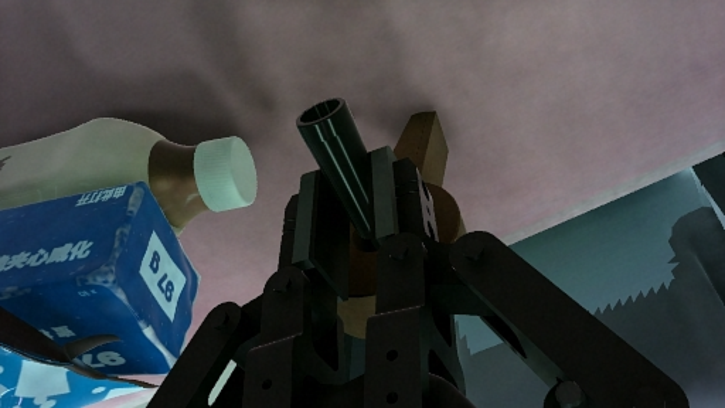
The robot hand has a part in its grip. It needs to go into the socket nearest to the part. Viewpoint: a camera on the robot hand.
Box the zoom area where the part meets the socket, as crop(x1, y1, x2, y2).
crop(250, 90, 540, 380)
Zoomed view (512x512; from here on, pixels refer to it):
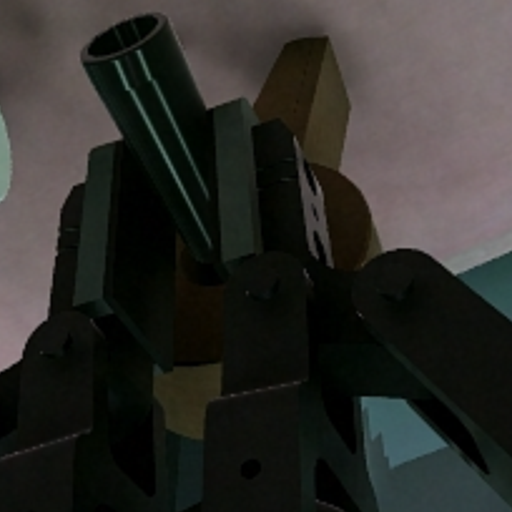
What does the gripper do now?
Tilt the part's rear end 6 degrees to the near side, pivoting on its leading end. Move the part 14 mm to the far side. Then push it straight in.
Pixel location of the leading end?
(222, 241)
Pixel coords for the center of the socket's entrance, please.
(224, 251)
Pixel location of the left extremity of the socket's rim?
(179, 271)
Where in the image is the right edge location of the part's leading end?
(254, 226)
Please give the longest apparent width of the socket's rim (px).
98
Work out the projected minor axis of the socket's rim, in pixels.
60
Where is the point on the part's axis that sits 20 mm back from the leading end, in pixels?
(179, 152)
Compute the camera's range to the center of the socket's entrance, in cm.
20.8 cm
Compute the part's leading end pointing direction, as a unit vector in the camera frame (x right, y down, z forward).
[0.39, 0.79, 0.48]
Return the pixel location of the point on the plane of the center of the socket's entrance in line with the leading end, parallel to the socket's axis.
(244, 290)
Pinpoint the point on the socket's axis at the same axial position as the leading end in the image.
(203, 203)
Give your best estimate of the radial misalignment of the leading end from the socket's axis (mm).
14
